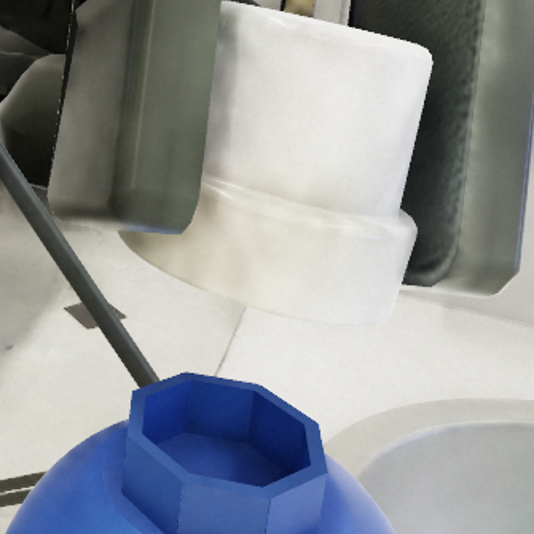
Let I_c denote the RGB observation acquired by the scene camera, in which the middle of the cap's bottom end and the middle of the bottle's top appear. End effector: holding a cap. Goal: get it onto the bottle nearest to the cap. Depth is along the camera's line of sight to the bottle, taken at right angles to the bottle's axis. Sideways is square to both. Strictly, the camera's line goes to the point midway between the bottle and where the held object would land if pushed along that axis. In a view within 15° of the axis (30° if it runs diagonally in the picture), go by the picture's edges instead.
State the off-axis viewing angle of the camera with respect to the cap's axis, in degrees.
75°

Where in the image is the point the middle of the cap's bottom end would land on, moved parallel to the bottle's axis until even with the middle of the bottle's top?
(225, 429)

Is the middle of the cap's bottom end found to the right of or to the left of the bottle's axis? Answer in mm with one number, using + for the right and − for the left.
+0.1

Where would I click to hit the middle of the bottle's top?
(224, 428)

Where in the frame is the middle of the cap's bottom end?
(246, 269)

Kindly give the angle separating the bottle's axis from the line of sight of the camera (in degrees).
55°

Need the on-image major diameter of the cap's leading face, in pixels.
287 px

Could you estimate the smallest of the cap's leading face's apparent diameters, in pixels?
68 px

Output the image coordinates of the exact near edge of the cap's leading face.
(246, 309)

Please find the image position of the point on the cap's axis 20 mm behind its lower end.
(307, 61)

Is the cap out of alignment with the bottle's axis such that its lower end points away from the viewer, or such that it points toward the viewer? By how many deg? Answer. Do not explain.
toward, 12°
